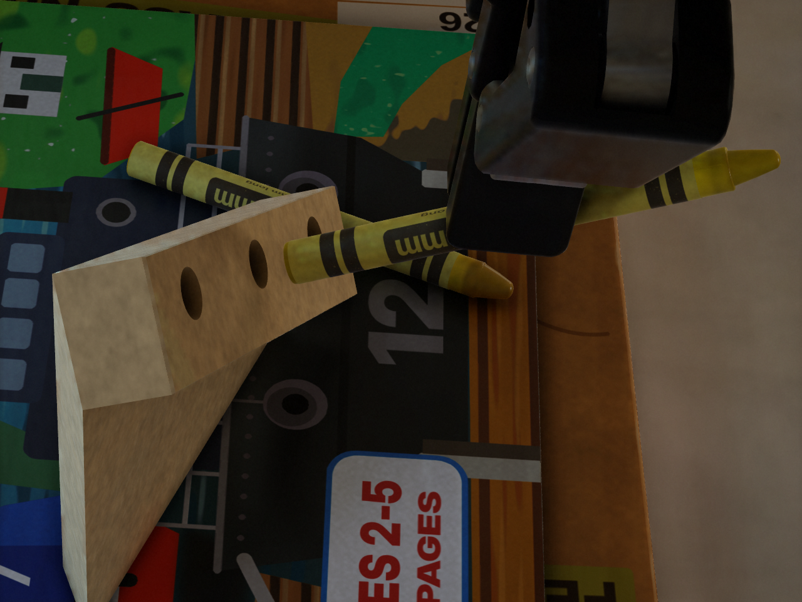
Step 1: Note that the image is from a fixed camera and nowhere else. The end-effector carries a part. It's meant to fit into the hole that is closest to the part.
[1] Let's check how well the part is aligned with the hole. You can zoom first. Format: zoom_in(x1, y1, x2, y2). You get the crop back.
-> zoom_in(240, 170, 470, 400)
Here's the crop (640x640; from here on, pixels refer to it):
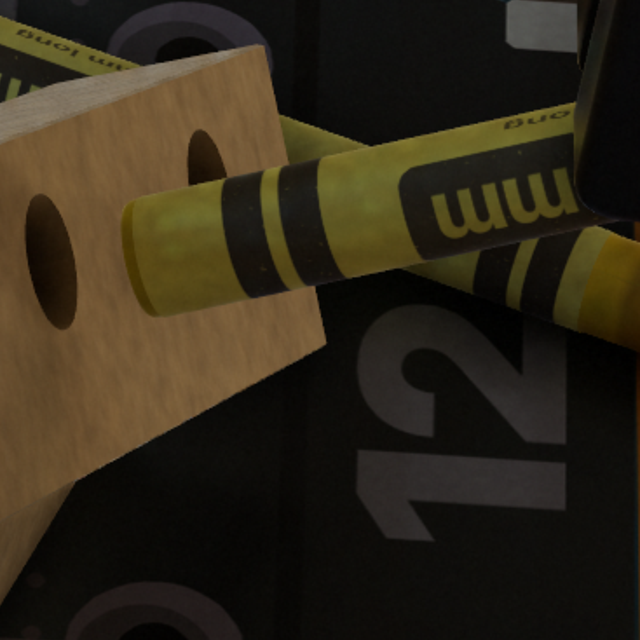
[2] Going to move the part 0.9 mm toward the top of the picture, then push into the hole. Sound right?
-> Not yet. Swing the part's tail end 3° toward the viewer, pivoting on its leading end. Then make that move, and guide it straight in.
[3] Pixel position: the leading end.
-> [138, 260]
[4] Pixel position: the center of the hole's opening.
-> [51, 262]
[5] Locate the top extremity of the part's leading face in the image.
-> [125, 200]
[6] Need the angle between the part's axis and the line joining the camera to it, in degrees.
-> 75
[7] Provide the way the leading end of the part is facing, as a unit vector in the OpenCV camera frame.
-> [-0.95, 0.20, 0.22]
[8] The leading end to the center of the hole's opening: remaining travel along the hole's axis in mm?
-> 6.0 mm
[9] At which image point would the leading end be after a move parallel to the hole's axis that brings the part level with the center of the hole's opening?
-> [54, 275]
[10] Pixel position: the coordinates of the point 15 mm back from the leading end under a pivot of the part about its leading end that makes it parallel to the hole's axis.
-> [352, 220]
